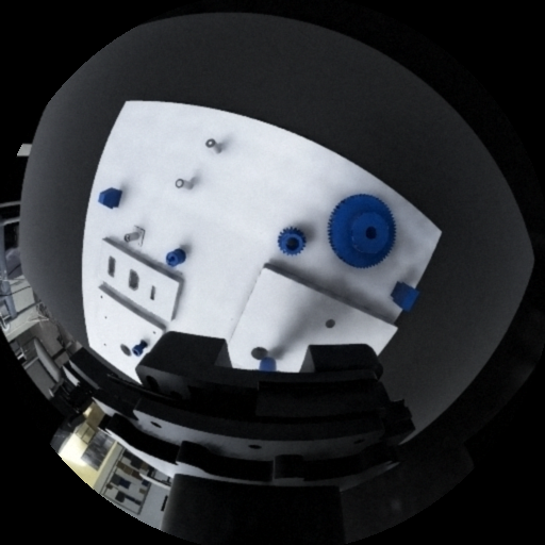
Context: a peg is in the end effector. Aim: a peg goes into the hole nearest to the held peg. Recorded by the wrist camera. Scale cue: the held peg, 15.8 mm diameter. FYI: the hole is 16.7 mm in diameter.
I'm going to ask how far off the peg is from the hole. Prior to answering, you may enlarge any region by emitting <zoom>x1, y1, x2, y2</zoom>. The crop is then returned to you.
<zoom>220, 310, 330, 420</zoom>
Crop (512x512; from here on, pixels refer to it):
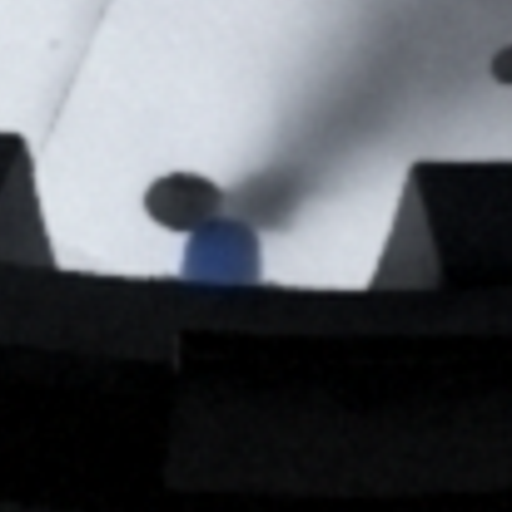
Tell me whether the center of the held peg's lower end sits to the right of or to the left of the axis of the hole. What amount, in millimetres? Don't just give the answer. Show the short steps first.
Leading end at (222, 252), hole at (185, 203)
Gap along the axis ≈ 7.9 mm
Pushed straight in, it lands at (224, 227)
Its miss has a component of 42.2 px right
Scale that way ≈ 4.79 px/mm
Offset = 42.2 / 4.79 = 8.8 mm
So: right, 8.8 mm
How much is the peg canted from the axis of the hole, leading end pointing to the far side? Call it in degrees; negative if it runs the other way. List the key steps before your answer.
If it were straight, the peg would be seen about 44° from end-on
It's seen about 24° from end-on
Its rear end leans 44 - 24 = 20° to the near side, so its leading end points to the far side
So: 20
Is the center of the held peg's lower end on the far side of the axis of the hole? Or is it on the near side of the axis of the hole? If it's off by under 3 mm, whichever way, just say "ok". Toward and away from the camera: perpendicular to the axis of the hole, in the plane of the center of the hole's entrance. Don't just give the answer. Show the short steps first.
Leading end at (222, 252), hole at (185, 203)
Gap along the axis ≈ 7.9 mm
Pushed straight in, it lands at (224, 227)
Its miss has a component of 18.7 px to the far side
Scale that way ≈ 3.43 px/mm
Offset = 18.7 / 3.43 = 5.5 mm
So: far side
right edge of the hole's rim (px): (225, 208)
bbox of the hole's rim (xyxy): [144, 173, 225, 232]
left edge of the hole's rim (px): (144, 198)
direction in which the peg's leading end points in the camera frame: [0.01, 0.06, 1.00]
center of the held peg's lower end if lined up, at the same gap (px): (181, 228)
